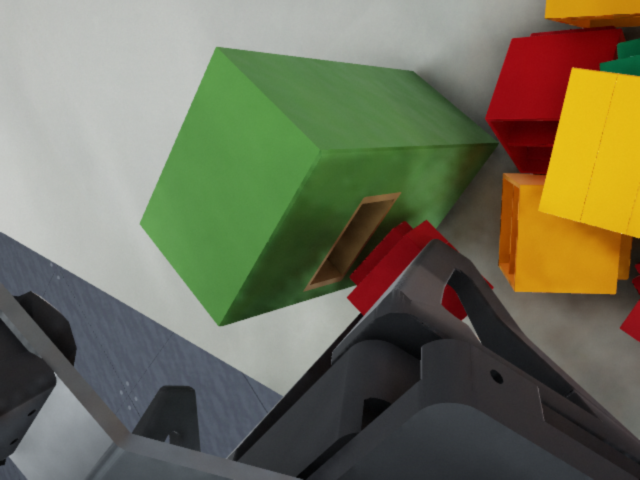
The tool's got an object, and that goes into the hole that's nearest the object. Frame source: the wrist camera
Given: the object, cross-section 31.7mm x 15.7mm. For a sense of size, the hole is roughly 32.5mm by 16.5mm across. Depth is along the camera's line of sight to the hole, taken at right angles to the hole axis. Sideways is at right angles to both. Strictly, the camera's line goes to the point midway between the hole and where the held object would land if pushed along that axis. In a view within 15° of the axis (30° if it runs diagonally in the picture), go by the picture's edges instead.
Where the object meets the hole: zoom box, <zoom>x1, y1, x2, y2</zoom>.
<zoom>240, 130, 430, 320</zoom>
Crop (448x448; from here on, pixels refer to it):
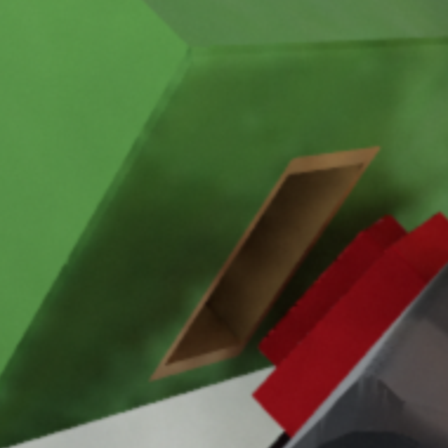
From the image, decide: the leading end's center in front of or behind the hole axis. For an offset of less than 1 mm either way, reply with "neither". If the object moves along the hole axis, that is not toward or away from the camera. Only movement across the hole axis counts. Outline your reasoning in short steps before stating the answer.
Leading end at [320, 280], hole at [263, 265]
Gap along the axis ≈ 2.9 mm
Pushed straight in, it lands at [306, 265]
Its miss has a component of 30.2 px away from the viewer
Scale that way ≈ 2.77 px/mm
Offset = 30.2 / 2.77 = 10.9 mm
Final answer: Behind
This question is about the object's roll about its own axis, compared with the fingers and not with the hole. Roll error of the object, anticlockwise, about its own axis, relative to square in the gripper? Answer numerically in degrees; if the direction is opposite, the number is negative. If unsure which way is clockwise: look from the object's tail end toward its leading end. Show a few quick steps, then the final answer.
Across its leading end, its midline runs from [269, 337] to [375, 219]
Square in the fingers, that would run from [266, 338] to [378, 218]
So it's rolled about 4° anticlockwise
Final answer: 4
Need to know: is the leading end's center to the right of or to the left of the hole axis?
Right
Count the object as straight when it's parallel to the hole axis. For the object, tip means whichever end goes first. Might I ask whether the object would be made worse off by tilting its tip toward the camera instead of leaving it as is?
Yes
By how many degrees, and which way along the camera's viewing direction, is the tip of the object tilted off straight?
14° toward the camera
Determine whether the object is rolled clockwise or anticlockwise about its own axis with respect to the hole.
Anticlockwise
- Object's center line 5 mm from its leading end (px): [346, 307]
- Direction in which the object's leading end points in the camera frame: [-0.68, -0.71, 0.17]
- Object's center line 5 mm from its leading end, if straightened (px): [345, 306]
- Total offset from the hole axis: 11.6 mm
